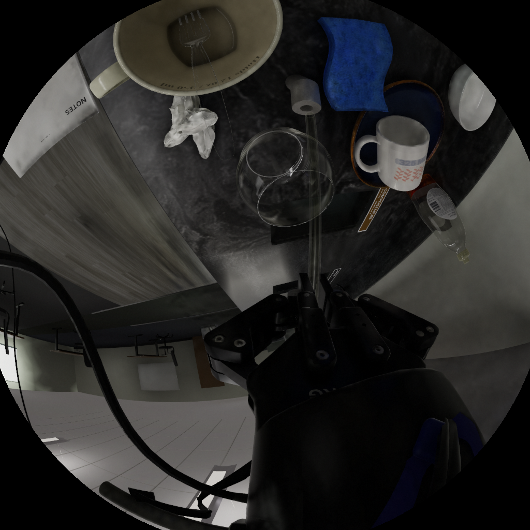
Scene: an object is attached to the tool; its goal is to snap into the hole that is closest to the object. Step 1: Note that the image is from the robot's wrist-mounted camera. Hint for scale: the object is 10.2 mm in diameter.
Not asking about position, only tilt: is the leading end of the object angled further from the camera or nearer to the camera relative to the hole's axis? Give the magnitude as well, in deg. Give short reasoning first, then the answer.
If it were straight, the object would be seen about 59° from end-on
It's seen about 47° from end-on
Its rear end leans 59 - 47 = 12° nearer to the camera, so its leading end points further from the camera
Final answer: Further, 12°
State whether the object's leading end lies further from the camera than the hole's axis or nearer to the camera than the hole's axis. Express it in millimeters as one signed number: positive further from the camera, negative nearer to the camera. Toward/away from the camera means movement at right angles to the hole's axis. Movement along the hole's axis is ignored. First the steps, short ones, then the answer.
Leading end at (310, 114), hole at (306, 108)
Gap along the axis ≈ 10.1 mm
Pushed straight in, it lands at (309, 107)
Its miss has a component of 1.1 px nearer to the camera
Scale that way ≈ 0.48 px/mm
Offset = 1.1 / 0.48 = 2.3 mm
Final answer: -2.3
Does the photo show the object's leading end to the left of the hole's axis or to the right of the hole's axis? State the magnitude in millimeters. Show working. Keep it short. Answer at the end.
Leading end at (310, 114), hole at (306, 108)
Gap along the axis ≈ 10.1 mm
Pushed straight in, it lands at (309, 107)
Its miss has a component of 2.8 px to the right
Scale that way ≈ 0.97 px/mm
Offset = 2.8 / 0.97 = 2.9 mm
Final answer: Right, 2.9 mm
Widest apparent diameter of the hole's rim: 13 px
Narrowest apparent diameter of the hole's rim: 6 px
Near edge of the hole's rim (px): (306, 105)
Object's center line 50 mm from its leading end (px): (313, 153)
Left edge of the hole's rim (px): (300, 108)
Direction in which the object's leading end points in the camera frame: [0.03, -1.00, -0.02]
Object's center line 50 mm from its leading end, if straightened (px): (313, 158)
